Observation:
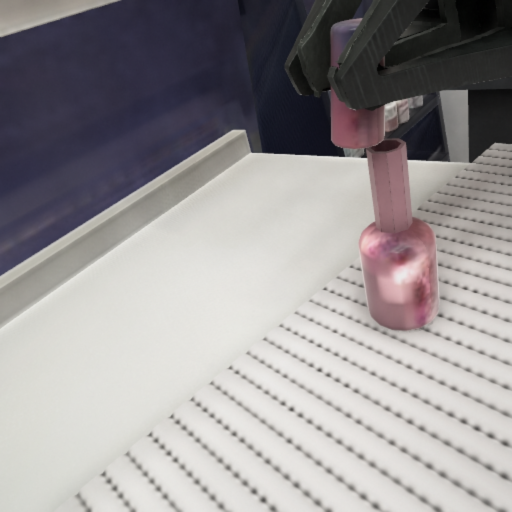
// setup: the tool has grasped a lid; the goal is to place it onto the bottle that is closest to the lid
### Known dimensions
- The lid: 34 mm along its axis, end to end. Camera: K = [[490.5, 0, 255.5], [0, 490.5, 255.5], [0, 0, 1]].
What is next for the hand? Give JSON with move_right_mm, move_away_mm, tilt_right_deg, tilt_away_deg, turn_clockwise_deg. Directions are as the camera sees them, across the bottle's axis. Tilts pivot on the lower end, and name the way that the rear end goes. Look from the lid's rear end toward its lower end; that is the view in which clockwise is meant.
{"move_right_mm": 8.3, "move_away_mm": 5.4, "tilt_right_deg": -7, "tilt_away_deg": 0, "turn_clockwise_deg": 0}
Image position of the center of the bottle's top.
(385, 145)
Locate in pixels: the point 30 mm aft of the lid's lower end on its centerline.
(357, 36)
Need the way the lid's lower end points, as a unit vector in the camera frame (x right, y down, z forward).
[0.12, 0.83, 0.54]
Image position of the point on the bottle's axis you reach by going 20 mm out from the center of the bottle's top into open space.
(379, 83)
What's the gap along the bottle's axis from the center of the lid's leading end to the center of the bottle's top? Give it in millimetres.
5.5 mm
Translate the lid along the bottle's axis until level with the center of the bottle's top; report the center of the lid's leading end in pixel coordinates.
(360, 156)
